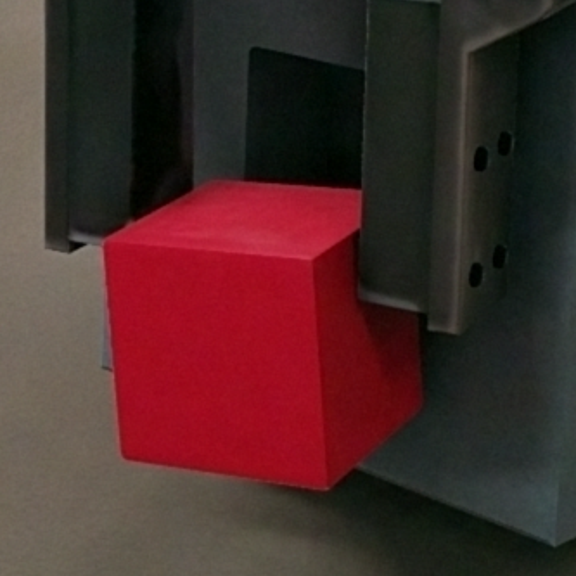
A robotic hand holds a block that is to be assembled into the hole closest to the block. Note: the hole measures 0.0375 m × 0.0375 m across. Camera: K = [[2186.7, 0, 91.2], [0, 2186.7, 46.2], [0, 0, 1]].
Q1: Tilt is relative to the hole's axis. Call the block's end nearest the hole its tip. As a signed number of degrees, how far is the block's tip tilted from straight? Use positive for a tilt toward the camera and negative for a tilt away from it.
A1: -13.7°

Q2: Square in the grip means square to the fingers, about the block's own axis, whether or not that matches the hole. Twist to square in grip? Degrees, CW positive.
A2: +5.8°

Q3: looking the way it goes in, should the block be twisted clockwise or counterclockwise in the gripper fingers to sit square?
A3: clockwise

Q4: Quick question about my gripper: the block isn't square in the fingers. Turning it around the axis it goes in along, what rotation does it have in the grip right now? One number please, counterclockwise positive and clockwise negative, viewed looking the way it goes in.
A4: 5.8°

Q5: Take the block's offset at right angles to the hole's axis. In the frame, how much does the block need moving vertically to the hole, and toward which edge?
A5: 16.7 mm, toward the top edge

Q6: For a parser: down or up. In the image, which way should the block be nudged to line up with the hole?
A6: up

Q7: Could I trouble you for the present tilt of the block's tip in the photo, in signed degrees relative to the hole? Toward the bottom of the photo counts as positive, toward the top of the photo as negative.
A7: -8.9°

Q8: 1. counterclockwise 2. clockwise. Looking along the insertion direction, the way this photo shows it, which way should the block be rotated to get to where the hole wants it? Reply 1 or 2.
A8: 2

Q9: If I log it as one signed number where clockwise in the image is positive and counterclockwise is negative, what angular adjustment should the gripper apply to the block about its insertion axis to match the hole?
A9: 5.1°

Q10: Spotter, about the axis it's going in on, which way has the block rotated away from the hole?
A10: Counterclockwise
